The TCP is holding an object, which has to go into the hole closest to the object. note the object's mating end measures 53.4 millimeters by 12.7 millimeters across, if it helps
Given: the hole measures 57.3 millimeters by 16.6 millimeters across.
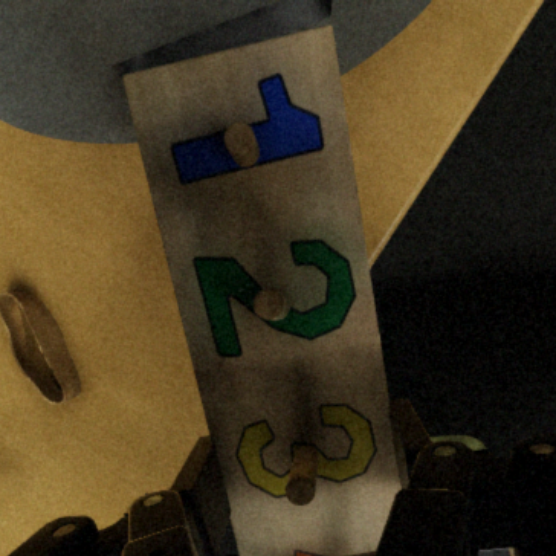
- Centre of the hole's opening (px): [224, 40]
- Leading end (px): [229, 61]
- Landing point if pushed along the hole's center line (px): [222, 36]
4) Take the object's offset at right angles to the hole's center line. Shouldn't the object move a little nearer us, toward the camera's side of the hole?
No
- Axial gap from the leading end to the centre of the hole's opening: 5.5 mm
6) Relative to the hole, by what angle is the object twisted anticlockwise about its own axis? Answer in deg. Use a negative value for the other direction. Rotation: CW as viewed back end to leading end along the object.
0
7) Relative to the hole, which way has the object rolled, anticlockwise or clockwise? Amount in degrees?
0°
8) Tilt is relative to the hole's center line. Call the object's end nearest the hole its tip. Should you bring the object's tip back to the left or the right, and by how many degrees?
The left, 6°
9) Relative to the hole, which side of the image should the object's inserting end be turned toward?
Left
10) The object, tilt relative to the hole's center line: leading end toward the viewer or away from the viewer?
Away
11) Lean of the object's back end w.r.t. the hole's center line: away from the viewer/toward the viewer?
Toward
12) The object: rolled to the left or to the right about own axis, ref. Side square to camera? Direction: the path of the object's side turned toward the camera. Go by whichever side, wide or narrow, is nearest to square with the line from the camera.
Left
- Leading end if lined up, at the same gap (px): [231, 65]
